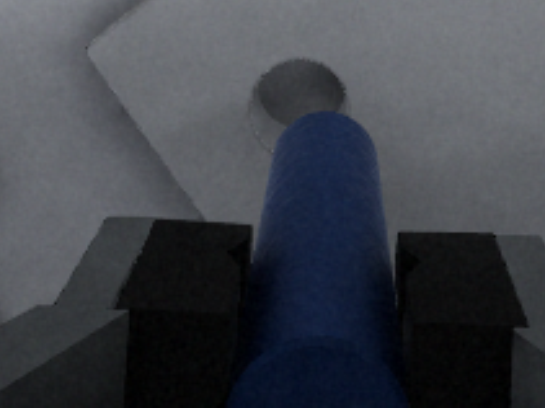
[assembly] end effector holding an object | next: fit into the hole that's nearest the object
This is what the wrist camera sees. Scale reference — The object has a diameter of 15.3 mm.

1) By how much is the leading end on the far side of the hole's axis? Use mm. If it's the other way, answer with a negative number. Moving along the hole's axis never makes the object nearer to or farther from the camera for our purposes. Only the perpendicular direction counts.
-1.7

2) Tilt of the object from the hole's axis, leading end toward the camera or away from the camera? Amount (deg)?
0°
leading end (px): [324, 164]
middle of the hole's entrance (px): [299, 110]
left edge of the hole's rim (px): [249, 107]
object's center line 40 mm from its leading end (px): [319, 359]
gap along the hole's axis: 24.8 mm
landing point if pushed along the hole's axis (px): [325, 102]
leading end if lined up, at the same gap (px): [292, 174]
